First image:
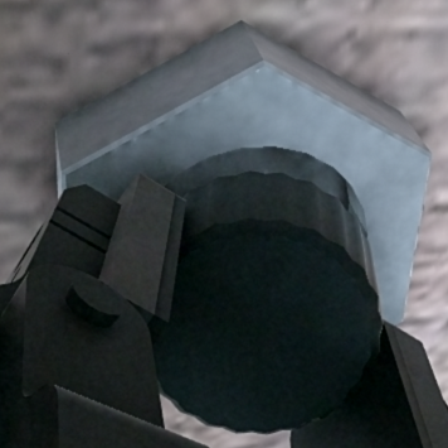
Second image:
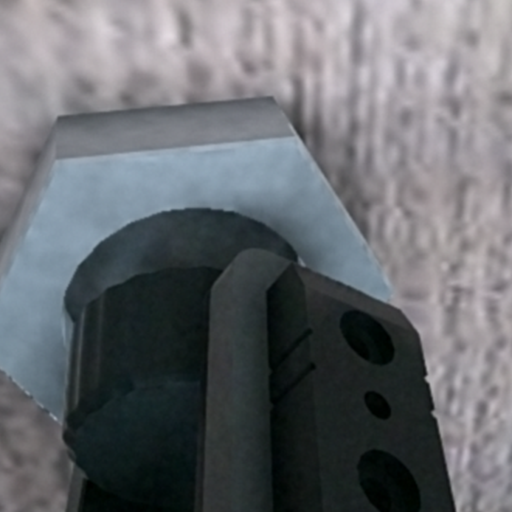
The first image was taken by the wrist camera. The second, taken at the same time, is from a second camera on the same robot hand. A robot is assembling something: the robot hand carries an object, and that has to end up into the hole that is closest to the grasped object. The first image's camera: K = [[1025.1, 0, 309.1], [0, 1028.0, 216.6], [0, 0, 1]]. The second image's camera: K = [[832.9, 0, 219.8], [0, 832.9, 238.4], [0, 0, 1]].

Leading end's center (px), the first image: (258, 278)
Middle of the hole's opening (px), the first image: (250, 255)
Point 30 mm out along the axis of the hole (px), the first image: (304, 397)
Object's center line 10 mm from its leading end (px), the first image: (258, 316)
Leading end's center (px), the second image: (191, 348)
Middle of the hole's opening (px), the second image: (189, 318)
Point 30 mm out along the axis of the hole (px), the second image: (222, 485)
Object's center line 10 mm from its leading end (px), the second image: (193, 414)
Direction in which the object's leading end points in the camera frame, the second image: [-0.04, -0.70, 0.71]
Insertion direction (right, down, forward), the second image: [-0.15, -0.51, 0.85]
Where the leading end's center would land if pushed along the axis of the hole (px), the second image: (186, 320)
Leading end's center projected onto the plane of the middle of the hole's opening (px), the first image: (249, 253)

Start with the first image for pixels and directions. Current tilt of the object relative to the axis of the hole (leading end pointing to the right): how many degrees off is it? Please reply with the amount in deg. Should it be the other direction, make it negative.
+10

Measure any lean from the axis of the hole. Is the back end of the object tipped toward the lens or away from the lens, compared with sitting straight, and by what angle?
Toward the lens, 11°

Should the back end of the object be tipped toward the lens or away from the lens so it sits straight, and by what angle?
Away from the lens, 11°

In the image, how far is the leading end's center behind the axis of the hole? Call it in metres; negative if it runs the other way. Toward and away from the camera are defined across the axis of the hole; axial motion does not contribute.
-0.001

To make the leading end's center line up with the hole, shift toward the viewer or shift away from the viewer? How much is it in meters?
Away, 0.001 m
